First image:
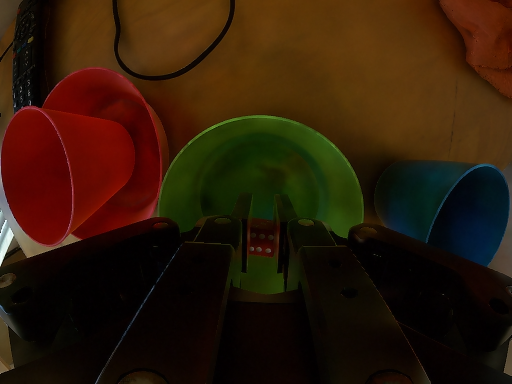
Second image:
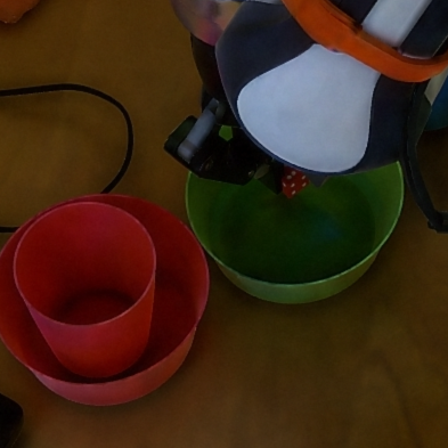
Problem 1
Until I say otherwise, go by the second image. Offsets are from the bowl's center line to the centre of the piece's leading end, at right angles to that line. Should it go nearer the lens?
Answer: Yes

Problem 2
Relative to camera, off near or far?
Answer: Far

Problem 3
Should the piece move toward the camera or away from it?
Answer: toward

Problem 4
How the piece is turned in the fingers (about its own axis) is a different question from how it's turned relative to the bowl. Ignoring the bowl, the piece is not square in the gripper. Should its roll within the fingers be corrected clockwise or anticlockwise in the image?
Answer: Anticlockwise
